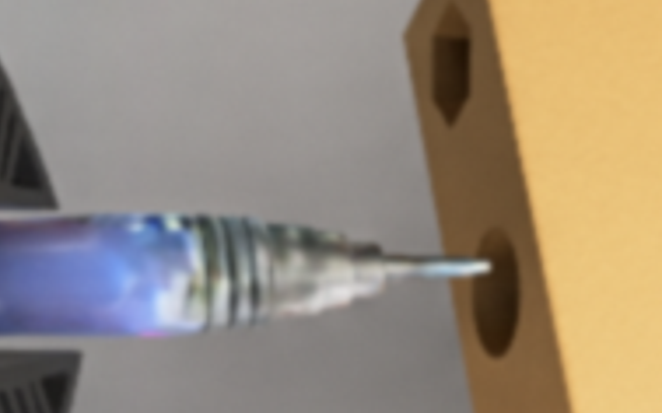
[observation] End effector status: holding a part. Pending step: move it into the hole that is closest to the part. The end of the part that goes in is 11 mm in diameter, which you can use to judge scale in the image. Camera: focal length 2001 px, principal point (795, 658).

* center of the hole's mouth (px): (495, 293)
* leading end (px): (490, 265)
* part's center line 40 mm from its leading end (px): (62, 276)
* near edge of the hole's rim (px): (520, 294)
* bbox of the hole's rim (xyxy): [472, 226, 519, 358]
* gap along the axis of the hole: 3.4 mm
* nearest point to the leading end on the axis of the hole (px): (464, 292)
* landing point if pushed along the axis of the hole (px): (522, 266)

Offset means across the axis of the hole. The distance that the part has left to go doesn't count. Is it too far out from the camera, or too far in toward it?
Too far in toward the camera, 7.2 mm.

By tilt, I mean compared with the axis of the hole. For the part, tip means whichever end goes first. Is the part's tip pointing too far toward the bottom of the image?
No

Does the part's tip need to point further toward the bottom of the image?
Yes

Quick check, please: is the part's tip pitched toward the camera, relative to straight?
Yes

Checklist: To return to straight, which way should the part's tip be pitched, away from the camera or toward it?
The tip should be pitched 5° away from the camera.
